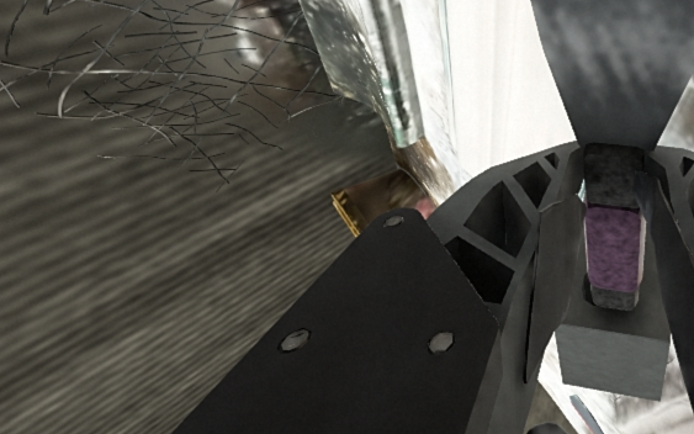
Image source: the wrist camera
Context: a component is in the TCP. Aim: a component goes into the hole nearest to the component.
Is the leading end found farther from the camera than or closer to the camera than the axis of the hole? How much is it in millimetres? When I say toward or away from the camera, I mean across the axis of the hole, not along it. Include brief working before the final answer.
Leading end at [615, 296], hole at [609, 286]
Gap along the axis ≈ 1.0 mm
Pushed straight in, it lands at [615, 297]
Its miss has a component of 11.6 px closer to the camera
Scale that way ≈ 2.64 px/mm
Offset = 11.6 / 2.64 = 4.4 mm
Final answer: Closer, 4.4 mm
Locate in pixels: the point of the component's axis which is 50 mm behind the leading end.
[615, 215]
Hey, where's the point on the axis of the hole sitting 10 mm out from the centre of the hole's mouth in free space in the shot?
[609, 272]
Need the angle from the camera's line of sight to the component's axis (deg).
26°
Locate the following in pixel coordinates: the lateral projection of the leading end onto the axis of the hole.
[609, 284]
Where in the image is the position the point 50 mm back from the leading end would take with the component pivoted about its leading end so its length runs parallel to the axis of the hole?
[616, 215]
